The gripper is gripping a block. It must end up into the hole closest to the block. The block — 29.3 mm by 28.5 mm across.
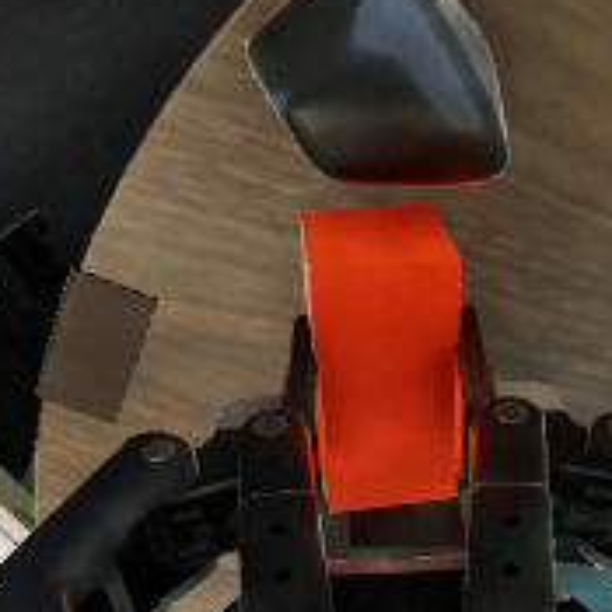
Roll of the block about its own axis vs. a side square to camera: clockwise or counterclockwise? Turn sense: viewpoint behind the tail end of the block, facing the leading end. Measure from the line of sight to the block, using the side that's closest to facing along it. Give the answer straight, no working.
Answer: counterclockwise
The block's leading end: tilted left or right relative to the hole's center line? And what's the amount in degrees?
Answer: 3° right
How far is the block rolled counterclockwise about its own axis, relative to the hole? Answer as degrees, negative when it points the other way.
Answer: +7
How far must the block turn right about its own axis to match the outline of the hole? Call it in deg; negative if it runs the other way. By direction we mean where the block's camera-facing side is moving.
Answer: -7
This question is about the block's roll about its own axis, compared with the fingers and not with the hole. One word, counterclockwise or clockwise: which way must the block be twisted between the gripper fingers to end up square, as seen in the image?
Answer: clockwise
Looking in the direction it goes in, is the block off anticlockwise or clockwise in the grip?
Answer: anticlockwise
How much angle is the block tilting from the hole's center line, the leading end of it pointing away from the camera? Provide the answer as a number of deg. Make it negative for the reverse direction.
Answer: 0
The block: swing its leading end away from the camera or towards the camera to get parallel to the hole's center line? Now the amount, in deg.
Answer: 0°
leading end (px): [383, 465]
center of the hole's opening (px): [408, 502]
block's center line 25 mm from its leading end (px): [380, 377]
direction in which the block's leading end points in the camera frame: [0.02, 0.84, 0.55]
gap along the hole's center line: 1.1 cm
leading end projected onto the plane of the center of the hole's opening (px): [382, 499]
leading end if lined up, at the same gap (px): [410, 469]
